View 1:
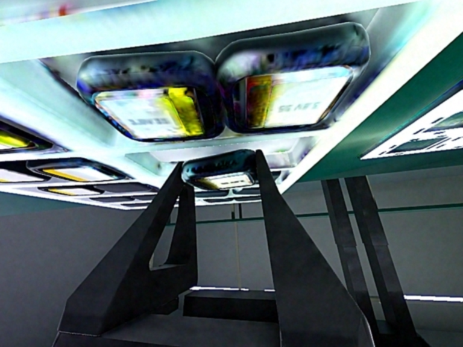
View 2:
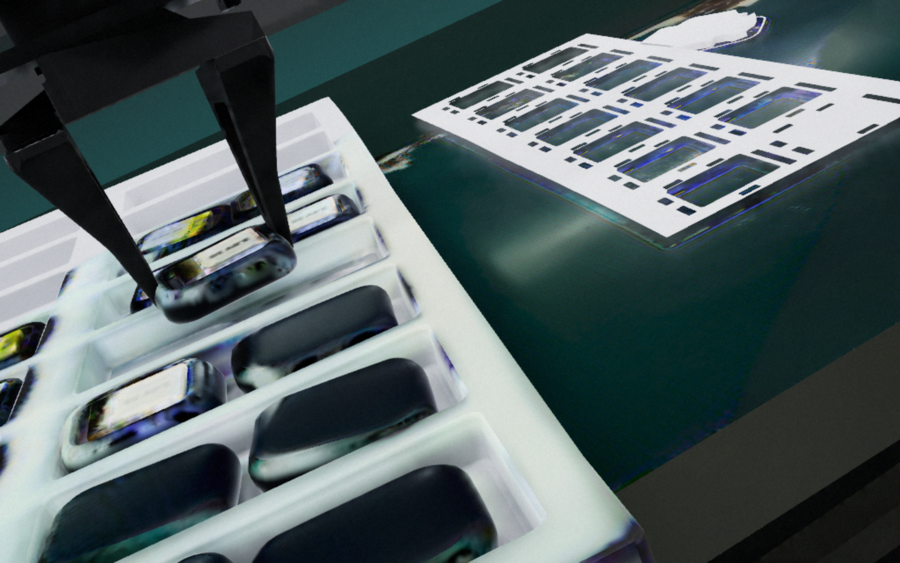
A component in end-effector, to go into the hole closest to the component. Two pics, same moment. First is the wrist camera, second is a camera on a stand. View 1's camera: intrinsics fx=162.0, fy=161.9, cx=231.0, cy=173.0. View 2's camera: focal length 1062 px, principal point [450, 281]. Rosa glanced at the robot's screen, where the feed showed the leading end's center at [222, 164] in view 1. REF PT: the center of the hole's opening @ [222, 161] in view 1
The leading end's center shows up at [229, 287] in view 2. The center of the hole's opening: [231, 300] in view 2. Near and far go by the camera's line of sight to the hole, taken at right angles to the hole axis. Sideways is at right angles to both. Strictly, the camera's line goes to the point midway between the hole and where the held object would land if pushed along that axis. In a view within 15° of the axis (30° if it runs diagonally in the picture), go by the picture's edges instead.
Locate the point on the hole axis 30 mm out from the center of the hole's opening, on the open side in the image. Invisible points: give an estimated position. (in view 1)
[223, 204]

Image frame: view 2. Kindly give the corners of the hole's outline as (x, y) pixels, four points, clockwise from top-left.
[84, 341], [368, 216], [392, 254], [73, 396]

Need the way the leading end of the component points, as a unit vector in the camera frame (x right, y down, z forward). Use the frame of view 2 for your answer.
[0.34, 0.86, 0.38]

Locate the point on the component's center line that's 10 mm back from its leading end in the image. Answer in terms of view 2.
[218, 264]

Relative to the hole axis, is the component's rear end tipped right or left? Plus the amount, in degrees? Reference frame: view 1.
0 deg

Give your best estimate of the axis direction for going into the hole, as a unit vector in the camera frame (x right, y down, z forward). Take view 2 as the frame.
[0.34, 0.85, 0.39]

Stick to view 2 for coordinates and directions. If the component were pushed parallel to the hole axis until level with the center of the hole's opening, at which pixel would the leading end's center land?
[233, 295]

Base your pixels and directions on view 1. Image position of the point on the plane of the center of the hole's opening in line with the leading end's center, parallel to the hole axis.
[222, 159]

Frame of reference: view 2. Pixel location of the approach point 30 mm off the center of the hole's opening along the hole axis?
[195, 227]

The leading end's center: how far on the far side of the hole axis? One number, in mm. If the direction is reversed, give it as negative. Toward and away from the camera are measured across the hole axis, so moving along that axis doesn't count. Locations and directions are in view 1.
-3.7

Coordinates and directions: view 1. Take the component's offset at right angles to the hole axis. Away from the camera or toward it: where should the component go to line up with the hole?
Away from it
